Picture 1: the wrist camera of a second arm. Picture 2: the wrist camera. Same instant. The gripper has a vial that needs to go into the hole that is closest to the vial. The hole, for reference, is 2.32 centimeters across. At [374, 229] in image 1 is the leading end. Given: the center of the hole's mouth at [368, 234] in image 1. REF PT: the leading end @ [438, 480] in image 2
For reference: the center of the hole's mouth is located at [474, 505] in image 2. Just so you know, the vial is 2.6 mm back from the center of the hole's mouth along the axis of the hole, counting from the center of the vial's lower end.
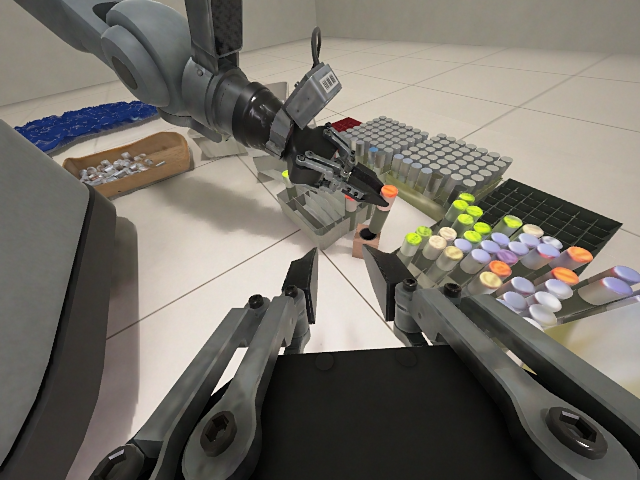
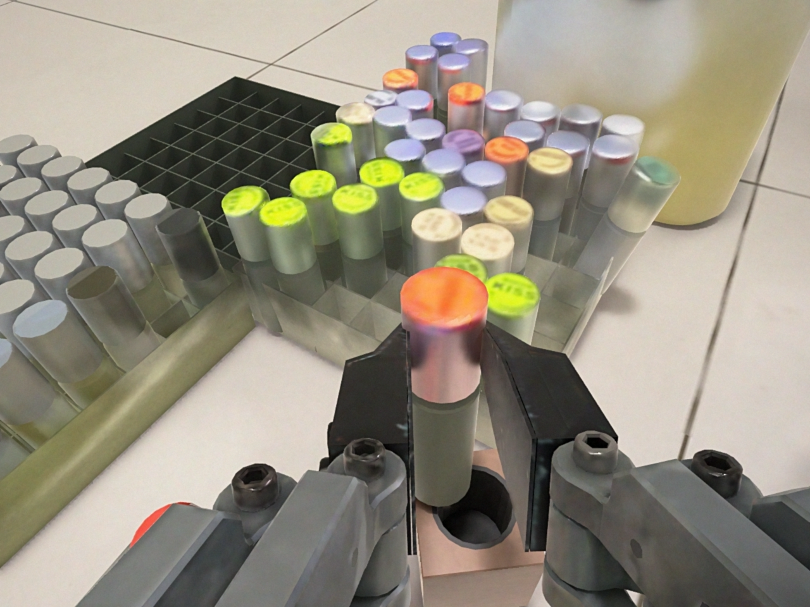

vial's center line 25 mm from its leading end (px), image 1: [378, 218]
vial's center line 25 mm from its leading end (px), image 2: [440, 433]
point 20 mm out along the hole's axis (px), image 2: [477, 476]
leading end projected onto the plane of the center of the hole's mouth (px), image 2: [438, 483]
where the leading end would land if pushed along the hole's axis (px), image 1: [374, 230]
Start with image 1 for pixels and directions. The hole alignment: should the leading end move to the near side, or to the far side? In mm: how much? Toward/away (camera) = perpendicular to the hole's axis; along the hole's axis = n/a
9.8 mm to the near side
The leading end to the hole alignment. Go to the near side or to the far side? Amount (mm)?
9.8 mm to the near side
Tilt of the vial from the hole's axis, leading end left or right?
left
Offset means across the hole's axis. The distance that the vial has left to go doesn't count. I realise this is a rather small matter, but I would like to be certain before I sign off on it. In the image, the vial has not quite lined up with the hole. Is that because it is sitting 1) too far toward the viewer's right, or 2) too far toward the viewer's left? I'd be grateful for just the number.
1
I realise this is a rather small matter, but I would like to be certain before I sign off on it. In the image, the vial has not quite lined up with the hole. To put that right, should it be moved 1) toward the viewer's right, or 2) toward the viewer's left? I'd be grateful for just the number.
2
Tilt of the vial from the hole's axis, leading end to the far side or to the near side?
far side
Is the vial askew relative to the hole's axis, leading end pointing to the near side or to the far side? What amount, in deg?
2° to the far side
